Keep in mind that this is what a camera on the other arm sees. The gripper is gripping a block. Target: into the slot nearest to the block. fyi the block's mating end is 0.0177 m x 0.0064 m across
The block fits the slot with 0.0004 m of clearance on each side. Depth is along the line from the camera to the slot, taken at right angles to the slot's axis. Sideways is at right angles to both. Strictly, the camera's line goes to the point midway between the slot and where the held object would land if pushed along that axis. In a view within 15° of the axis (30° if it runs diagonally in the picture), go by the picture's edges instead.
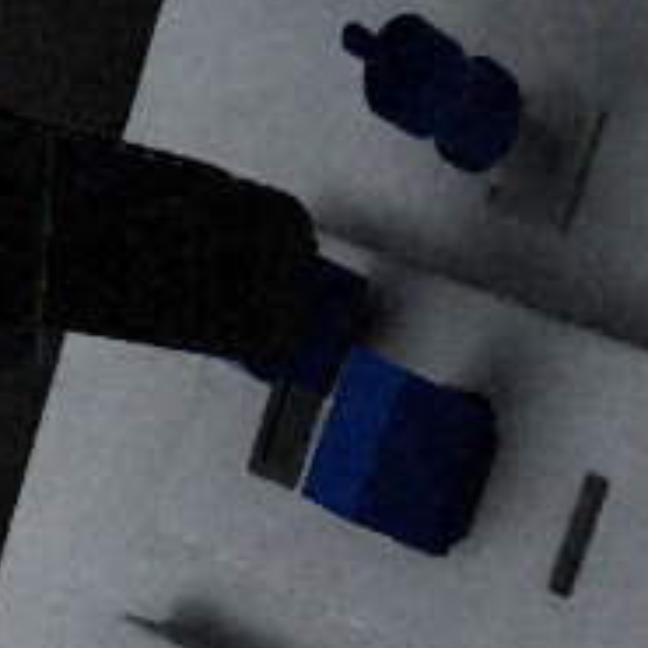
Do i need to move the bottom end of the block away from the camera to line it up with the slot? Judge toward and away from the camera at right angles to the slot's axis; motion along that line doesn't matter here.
Yes

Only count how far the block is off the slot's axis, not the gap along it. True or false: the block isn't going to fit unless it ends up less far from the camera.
False

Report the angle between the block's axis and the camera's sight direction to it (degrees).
57°

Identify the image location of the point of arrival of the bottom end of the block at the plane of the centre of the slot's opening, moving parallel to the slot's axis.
[351, 340]

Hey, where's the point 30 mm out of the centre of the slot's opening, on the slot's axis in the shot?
[100, 322]

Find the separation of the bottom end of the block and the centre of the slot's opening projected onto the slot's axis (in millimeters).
2.5 mm

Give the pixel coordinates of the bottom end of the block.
[336, 333]

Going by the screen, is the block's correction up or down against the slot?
The correction is down on the screen.

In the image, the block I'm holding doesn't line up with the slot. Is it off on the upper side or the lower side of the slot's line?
upper
